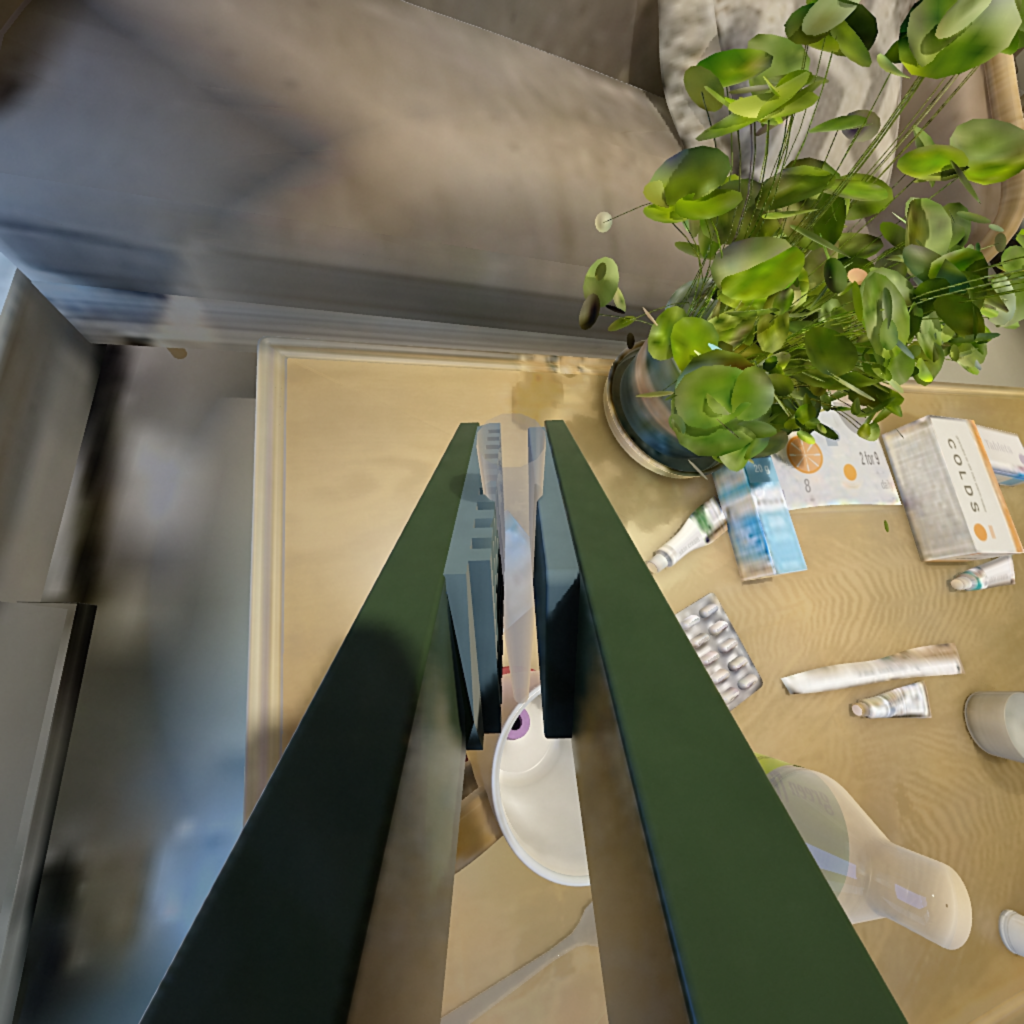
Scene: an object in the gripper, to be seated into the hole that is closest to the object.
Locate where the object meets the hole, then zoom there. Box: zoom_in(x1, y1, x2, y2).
zoom_in(450, 650, 550, 750)
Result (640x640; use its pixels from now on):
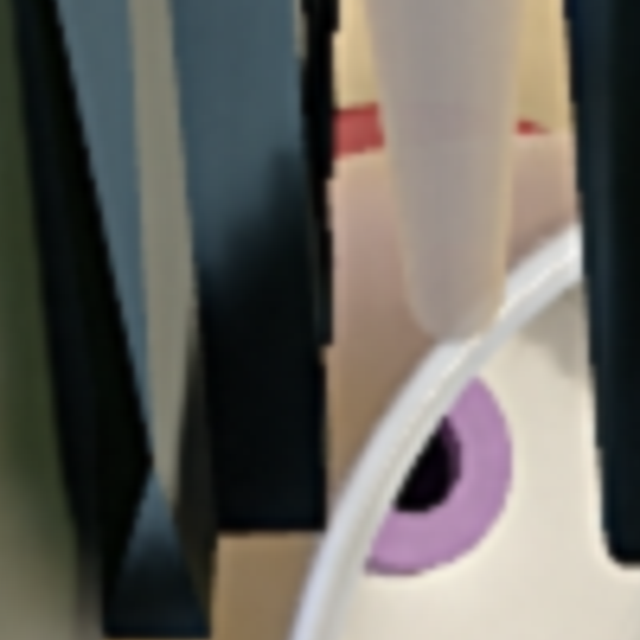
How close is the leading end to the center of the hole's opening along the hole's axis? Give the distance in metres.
Hard to tell from nearly end-on: probably 0.0570 to 0.0880 m. A look from the side would settle it.
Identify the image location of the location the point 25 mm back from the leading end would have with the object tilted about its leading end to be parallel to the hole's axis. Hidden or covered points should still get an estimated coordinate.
(479, 251)
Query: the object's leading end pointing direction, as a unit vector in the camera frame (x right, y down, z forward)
[0.02, 0.50, 0.86]
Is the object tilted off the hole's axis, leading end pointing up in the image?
No
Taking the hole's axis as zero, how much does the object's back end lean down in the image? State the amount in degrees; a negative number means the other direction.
-2
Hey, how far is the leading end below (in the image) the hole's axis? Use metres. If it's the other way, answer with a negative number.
-0.0073
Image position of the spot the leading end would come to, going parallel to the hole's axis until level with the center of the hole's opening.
(406, 376)
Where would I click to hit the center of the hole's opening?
(413, 458)
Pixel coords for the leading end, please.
(455, 291)
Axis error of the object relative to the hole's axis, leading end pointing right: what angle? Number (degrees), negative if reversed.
4
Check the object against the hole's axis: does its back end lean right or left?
Left
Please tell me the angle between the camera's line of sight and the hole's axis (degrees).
4
